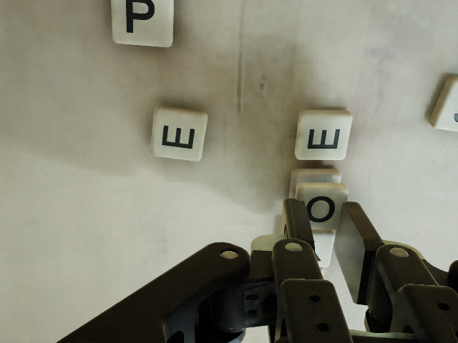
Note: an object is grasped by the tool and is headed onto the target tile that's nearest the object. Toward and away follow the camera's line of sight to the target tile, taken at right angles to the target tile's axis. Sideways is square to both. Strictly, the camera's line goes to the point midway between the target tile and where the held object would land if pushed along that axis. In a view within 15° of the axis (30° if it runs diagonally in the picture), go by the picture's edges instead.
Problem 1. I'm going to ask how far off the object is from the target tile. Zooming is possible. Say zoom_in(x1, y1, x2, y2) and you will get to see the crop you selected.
zoom_in(260, 140, 360, 240)
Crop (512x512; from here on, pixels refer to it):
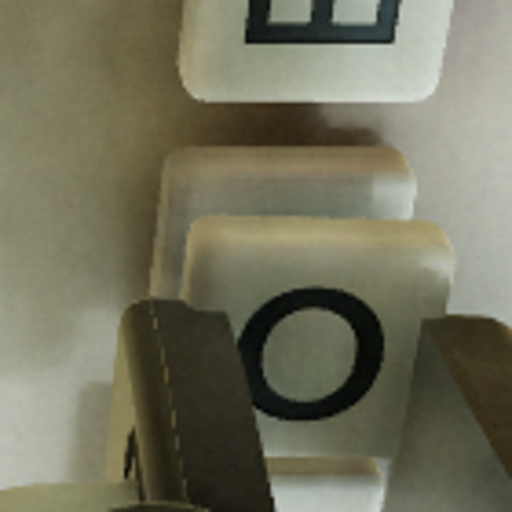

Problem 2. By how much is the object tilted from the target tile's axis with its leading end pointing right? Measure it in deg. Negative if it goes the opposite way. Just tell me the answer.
1
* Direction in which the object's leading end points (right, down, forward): [0.00, -0.47, 0.88]

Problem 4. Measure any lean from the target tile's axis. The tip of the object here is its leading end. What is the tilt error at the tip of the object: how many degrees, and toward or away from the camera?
3° away from the camera

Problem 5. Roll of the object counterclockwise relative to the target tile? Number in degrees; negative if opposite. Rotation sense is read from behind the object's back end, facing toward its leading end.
0
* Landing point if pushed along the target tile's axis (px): (284, 279)
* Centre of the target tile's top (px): (283, 279)
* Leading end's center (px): (302, 325)
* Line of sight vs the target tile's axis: 36°
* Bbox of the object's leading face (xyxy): [164, 212, 447, 432]
